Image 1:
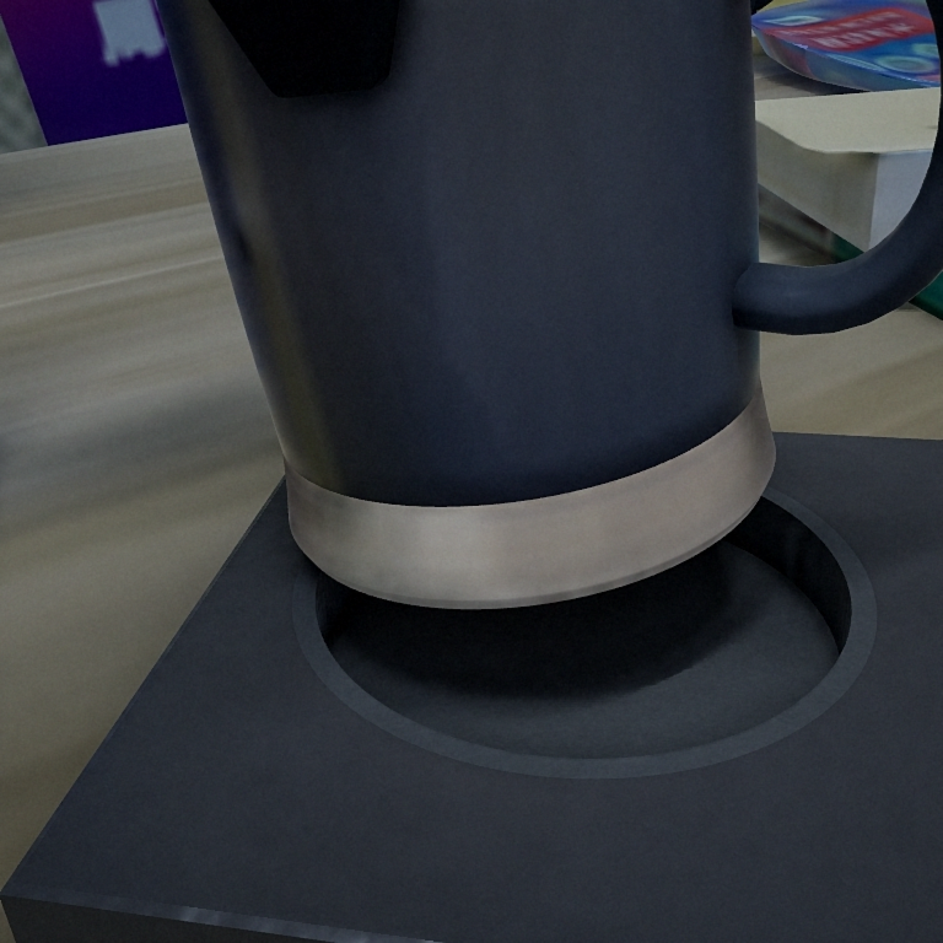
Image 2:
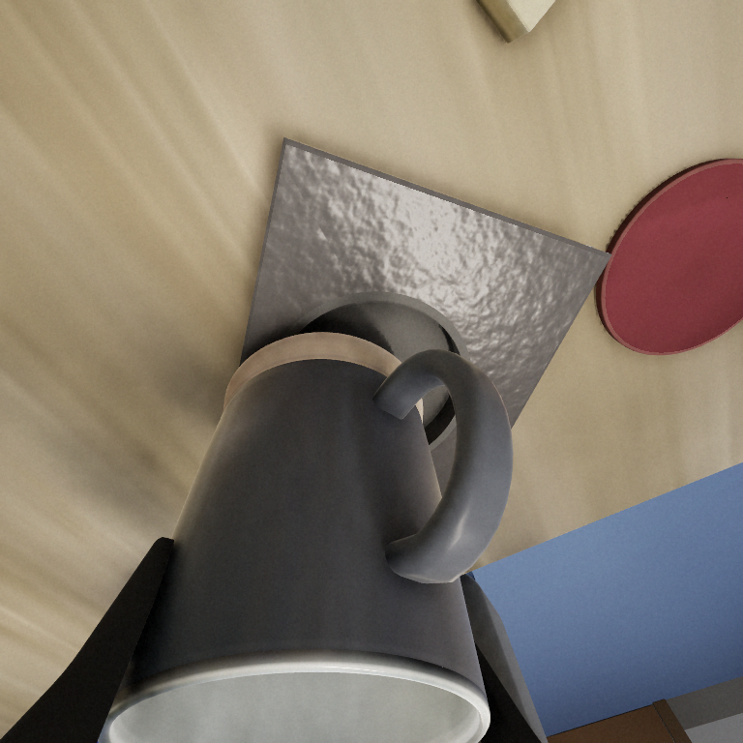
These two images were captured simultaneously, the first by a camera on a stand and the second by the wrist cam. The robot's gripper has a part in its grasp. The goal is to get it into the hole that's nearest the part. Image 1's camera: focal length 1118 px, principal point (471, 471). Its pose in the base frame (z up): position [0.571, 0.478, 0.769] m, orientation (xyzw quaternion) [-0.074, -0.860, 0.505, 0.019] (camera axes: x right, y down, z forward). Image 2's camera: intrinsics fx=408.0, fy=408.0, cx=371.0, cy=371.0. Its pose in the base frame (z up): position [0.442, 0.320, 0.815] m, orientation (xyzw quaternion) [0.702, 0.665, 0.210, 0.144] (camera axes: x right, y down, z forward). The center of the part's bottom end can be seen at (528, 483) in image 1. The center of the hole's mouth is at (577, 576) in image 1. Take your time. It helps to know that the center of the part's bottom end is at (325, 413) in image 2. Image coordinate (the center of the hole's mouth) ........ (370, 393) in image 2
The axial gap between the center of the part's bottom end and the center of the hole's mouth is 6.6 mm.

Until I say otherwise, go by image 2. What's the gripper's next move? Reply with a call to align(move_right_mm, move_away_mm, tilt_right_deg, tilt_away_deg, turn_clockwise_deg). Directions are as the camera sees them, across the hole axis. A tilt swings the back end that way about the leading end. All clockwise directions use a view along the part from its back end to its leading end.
align(20.1, -3.4, 4, -7, 0)
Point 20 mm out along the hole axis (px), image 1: (578, 467)
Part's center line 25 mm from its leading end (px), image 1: (506, 349)
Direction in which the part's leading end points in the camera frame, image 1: [0.17, 0.88, 0.44]
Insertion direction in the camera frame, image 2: [-0.10, -0.48, 0.87]
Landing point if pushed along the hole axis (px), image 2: (325, 405)
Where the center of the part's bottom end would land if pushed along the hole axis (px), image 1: (529, 515)
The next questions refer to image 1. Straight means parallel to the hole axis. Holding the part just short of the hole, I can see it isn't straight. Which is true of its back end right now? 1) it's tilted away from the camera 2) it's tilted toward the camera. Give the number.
1
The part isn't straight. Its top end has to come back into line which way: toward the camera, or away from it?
toward
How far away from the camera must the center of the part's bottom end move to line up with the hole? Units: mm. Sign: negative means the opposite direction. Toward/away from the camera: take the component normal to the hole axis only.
-18.7
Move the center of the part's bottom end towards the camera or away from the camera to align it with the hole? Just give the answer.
Towards
